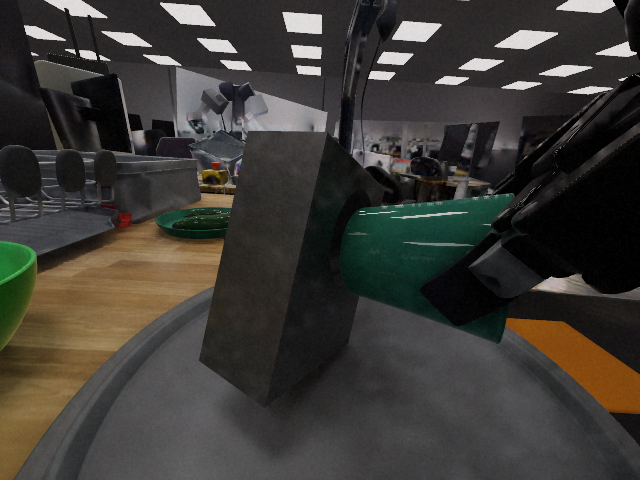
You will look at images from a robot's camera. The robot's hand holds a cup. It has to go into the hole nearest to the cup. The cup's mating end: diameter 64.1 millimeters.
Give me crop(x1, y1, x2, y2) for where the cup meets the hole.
crop(290, 170, 470, 350)
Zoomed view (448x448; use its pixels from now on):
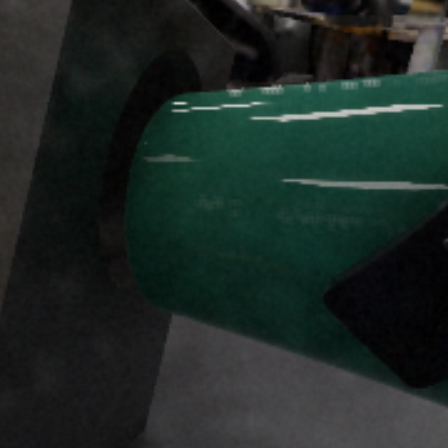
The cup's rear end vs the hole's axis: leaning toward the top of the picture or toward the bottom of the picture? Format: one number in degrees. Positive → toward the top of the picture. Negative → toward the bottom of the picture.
+6
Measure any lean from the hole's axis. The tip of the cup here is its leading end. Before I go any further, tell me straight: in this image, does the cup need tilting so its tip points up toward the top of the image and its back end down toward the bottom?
Yes
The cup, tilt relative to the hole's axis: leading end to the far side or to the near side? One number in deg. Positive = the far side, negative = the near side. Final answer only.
+4
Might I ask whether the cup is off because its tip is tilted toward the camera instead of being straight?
No
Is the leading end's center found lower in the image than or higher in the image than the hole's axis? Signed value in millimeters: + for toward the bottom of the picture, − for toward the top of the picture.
+6.6
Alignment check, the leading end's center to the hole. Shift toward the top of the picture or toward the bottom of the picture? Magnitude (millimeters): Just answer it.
6.6 mm up
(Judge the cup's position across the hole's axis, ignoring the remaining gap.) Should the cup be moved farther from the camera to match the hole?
No
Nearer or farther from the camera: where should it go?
nearer
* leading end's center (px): (168, 197)
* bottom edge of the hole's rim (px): (129, 287)
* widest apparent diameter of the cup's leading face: 200 px
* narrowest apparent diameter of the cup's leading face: 83 px
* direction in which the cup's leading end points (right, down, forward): [-0.84, -0.10, 0.54]
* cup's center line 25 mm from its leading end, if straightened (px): (258, 220)
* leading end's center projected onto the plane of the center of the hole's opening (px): (156, 194)
